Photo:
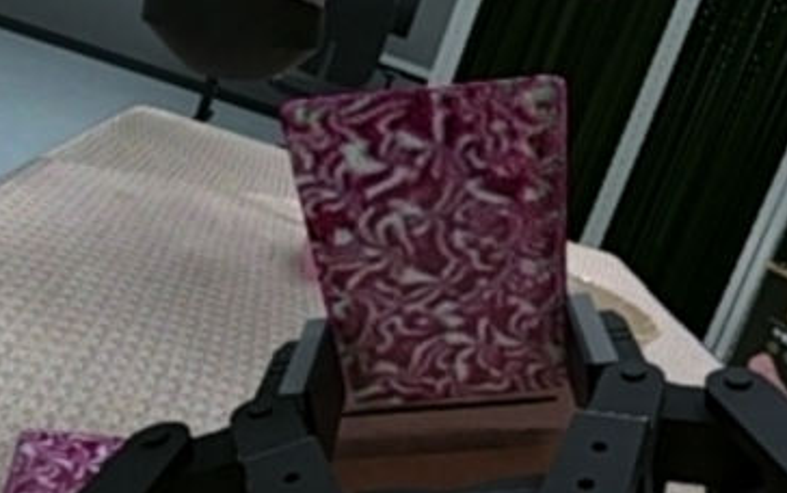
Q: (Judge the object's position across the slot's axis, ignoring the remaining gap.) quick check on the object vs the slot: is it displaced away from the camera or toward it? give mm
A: toward the camera, 2 mm
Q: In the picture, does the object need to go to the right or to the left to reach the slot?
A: It needs to go to the left.
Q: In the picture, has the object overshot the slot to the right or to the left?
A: It has overshot to the right.
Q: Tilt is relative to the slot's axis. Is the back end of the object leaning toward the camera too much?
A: No
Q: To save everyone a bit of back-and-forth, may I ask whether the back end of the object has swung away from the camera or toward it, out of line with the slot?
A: Away
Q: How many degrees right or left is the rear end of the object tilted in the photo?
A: 2° left.
